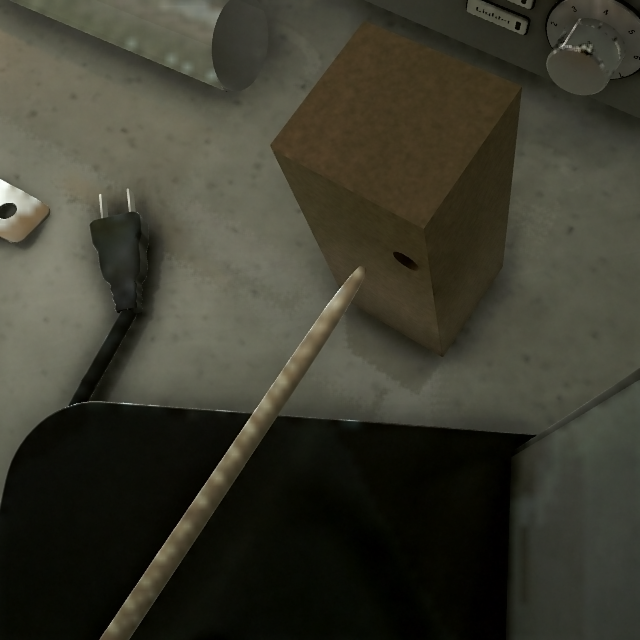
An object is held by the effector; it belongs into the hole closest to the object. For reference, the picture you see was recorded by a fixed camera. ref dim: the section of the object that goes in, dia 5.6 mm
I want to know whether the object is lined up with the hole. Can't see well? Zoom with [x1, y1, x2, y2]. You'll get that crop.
[270, 180, 470, 380]
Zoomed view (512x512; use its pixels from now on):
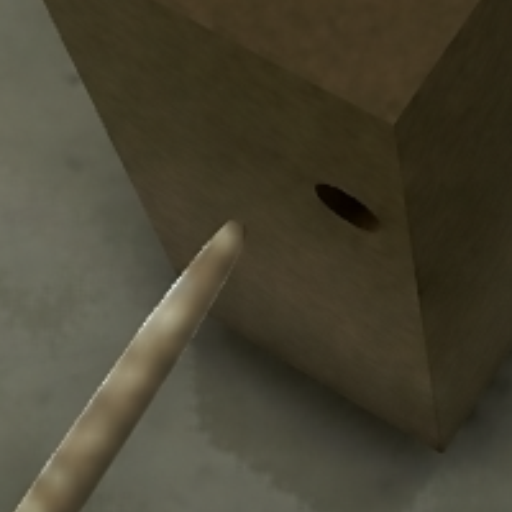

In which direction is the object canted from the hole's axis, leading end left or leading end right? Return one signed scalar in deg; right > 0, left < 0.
-1

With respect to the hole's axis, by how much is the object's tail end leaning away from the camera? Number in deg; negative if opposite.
-1

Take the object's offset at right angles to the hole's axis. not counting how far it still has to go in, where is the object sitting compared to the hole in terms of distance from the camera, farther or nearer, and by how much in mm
nearer, 1.9 mm

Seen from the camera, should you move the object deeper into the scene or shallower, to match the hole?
Deeper

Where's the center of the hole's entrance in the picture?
(348, 208)

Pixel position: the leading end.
(241, 222)

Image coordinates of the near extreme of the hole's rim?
(355, 198)

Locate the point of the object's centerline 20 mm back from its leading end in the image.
(137, 377)

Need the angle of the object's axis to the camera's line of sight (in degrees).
74

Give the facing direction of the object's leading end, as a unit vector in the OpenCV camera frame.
[0.55, -0.82, 0.18]

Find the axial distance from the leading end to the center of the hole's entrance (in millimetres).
8.6

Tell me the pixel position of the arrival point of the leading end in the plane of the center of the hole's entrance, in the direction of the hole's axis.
(286, 159)
